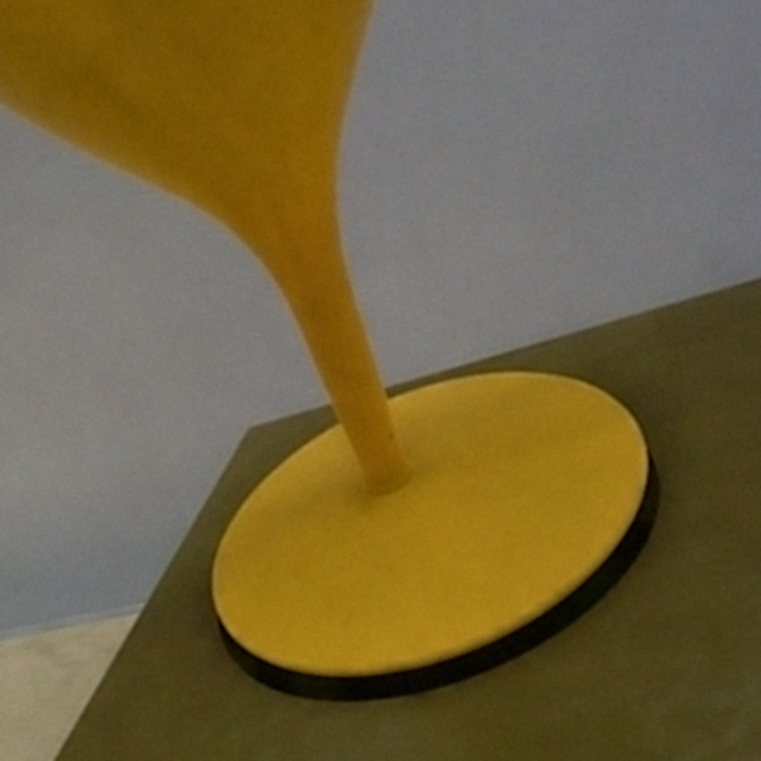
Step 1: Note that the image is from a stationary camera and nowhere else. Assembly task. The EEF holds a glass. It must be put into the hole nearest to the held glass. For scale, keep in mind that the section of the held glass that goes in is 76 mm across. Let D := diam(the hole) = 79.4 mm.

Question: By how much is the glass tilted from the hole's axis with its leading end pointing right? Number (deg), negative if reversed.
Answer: -1
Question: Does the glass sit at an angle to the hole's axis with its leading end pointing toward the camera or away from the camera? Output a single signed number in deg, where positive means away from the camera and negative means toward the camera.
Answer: 4
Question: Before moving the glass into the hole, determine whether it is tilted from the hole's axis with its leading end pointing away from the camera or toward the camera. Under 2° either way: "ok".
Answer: Away
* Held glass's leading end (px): (403, 516)
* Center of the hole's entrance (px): (408, 536)
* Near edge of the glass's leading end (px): (461, 659)
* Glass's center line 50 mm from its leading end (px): (300, 245)
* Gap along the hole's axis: 4.4 mm
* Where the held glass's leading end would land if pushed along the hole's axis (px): (411, 534)
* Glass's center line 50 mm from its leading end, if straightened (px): (293, 241)
